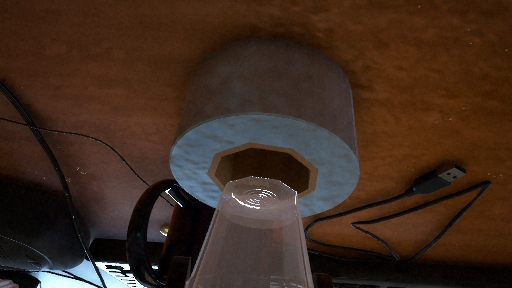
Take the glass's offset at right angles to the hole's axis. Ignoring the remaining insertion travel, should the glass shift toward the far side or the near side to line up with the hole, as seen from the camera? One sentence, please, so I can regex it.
It should shift toward the far side.
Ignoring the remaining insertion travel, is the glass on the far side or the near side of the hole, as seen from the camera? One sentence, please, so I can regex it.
It is on the near side.
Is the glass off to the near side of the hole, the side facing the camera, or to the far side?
near
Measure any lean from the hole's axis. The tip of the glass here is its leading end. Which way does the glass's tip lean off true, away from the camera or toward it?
Toward
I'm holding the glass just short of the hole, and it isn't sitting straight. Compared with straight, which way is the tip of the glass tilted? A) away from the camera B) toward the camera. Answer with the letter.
B
